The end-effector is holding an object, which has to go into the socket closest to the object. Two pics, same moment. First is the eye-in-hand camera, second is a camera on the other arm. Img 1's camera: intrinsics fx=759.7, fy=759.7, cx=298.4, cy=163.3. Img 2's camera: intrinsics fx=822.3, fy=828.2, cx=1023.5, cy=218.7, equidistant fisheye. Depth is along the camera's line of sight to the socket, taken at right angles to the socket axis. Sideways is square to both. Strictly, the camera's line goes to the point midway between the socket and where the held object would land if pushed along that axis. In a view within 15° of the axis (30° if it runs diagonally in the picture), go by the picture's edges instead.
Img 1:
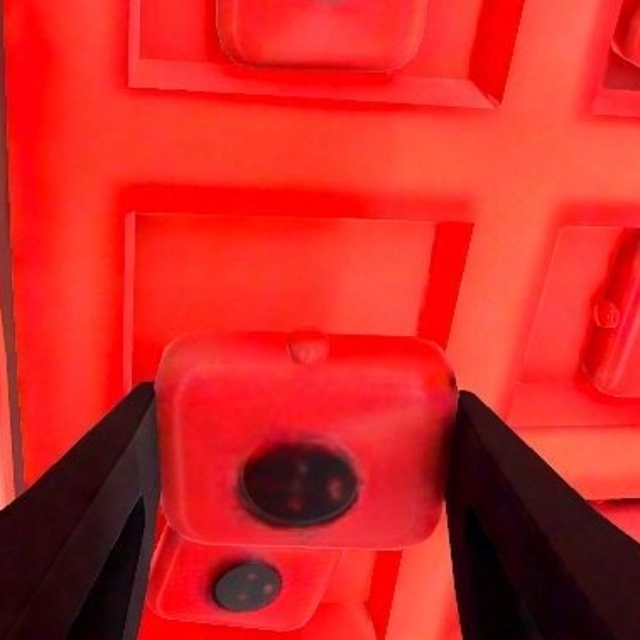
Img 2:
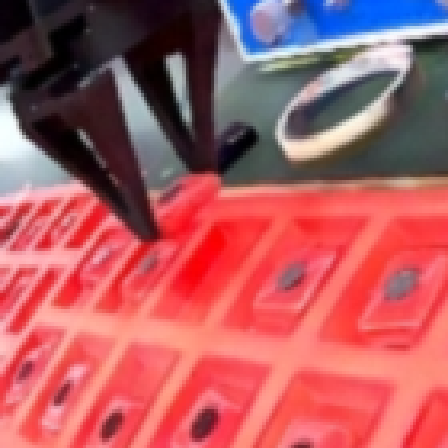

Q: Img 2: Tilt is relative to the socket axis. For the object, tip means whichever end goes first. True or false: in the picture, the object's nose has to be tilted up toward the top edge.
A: True
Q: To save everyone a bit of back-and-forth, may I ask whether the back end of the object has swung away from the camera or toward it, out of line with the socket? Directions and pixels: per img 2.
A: Away
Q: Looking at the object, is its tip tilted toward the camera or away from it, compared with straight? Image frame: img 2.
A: toward
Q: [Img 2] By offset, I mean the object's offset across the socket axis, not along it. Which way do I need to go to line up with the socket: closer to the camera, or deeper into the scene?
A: Deeper into the scene.
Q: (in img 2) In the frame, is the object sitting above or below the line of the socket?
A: Above
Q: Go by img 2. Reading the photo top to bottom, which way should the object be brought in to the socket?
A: Toward the bottom
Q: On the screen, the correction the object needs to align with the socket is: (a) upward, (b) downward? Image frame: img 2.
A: (b) downward
